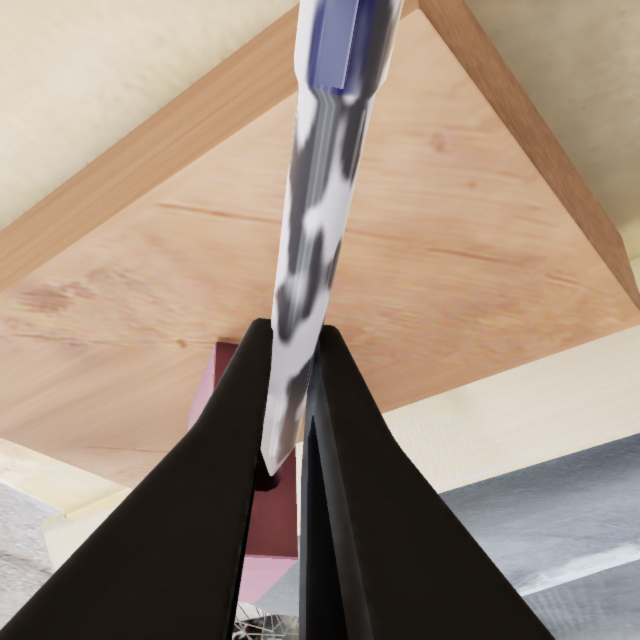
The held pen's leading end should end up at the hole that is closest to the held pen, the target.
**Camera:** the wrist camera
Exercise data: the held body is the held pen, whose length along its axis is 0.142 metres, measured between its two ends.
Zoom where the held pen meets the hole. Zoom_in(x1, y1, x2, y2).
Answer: zoom_in(180, 370, 420, 610)
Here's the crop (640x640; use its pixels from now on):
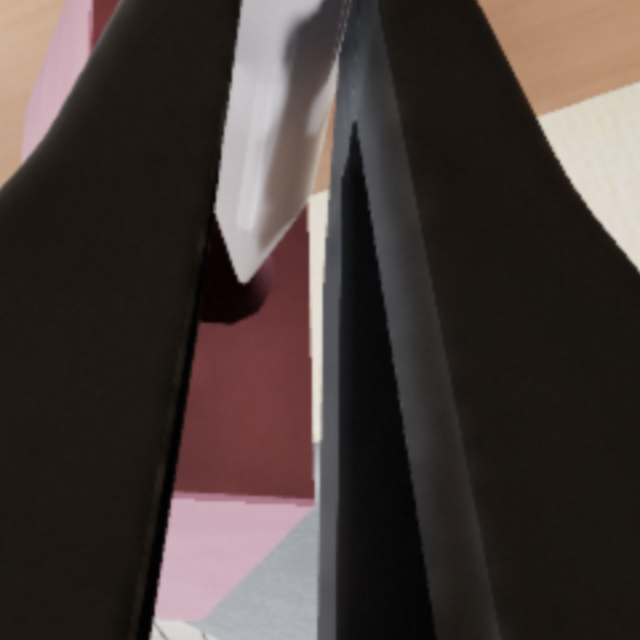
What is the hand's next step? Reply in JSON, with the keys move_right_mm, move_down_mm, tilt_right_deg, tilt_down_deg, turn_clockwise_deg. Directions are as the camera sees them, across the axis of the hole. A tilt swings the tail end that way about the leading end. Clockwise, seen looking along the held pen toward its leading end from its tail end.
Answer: {"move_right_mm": 1.3, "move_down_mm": -7.2, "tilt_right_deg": 10, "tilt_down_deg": 4, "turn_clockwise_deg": 0}
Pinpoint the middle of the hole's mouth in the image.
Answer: (217, 268)
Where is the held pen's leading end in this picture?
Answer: (243, 277)
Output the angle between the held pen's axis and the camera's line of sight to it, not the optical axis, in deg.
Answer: 27
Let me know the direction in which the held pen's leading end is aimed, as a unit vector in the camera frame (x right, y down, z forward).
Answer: [-0.13, 0.62, 0.77]
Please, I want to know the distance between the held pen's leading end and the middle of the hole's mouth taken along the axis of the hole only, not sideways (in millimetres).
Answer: 15.1
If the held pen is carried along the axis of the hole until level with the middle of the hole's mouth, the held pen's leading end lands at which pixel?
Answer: (199, 343)
